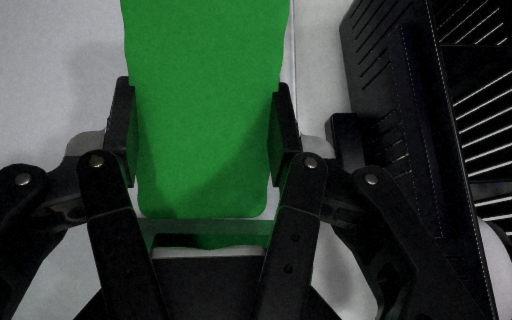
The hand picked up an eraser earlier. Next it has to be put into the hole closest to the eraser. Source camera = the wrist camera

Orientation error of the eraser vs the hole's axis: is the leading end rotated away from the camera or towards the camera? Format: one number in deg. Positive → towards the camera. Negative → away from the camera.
-14
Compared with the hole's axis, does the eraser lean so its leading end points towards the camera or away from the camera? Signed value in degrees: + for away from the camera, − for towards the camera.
14
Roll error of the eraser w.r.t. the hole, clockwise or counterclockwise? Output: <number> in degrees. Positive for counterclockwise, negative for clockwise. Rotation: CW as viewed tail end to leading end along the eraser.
1
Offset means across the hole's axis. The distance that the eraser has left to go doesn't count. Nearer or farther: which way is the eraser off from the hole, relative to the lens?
Farther
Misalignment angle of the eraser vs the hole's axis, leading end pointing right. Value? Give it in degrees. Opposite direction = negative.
1
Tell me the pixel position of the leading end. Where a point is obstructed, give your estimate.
[203, 205]
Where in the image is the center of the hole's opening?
[214, 245]
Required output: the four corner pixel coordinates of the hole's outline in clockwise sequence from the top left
[154, 233], [271, 234], [279, 258], [148, 257]
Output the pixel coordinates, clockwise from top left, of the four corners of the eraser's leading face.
[151, 192], [253, 192], [258, 219], [146, 220]
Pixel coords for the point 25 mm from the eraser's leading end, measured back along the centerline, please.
[204, 160]
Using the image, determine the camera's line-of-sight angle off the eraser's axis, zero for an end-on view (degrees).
52
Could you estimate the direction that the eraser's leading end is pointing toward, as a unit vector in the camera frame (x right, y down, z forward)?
[-0.08, 0.85, 0.52]
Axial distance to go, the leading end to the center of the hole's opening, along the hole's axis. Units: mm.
17.3 mm
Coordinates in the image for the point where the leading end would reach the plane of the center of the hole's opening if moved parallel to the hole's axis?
[202, 238]
